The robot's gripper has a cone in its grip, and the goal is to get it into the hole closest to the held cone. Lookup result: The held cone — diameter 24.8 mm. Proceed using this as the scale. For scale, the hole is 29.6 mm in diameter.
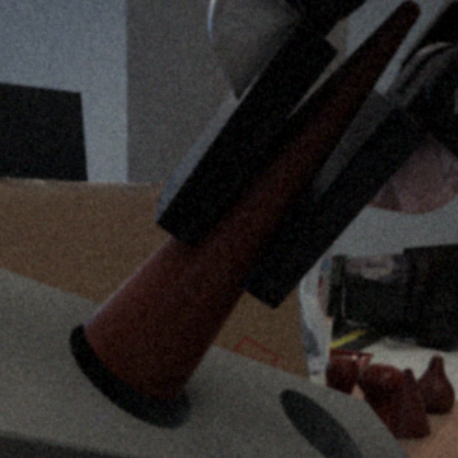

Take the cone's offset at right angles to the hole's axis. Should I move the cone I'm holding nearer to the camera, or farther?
I should move it nearer.

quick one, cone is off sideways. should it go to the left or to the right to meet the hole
to the right
